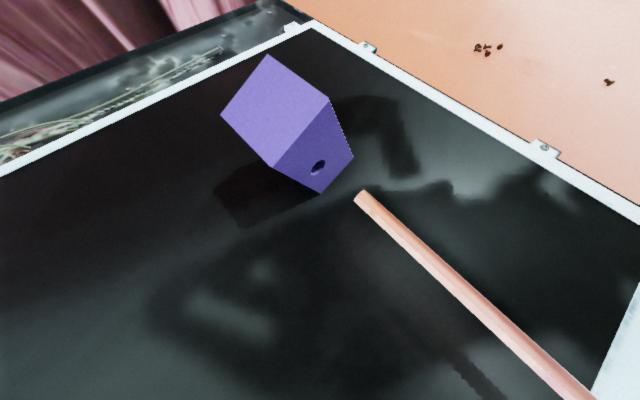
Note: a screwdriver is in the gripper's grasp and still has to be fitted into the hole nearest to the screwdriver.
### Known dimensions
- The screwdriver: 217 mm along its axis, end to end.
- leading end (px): (358,195)
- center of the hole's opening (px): (318,167)
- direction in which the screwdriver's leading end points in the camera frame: [-0.66, -0.68, 0.34]
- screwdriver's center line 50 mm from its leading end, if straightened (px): (481,304)
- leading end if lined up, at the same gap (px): (352,199)
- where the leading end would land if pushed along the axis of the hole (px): (324,164)
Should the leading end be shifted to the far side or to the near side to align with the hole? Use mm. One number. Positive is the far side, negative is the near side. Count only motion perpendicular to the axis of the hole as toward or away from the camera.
-3
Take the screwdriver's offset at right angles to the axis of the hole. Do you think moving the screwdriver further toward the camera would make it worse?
No
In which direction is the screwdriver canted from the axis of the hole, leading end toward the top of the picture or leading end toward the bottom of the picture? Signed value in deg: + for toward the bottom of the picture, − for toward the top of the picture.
-1
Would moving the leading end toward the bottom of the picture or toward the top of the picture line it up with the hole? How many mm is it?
down, 3 mm
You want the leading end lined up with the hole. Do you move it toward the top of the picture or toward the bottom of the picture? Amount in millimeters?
down, 3 mm
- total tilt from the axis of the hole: 2 degrees
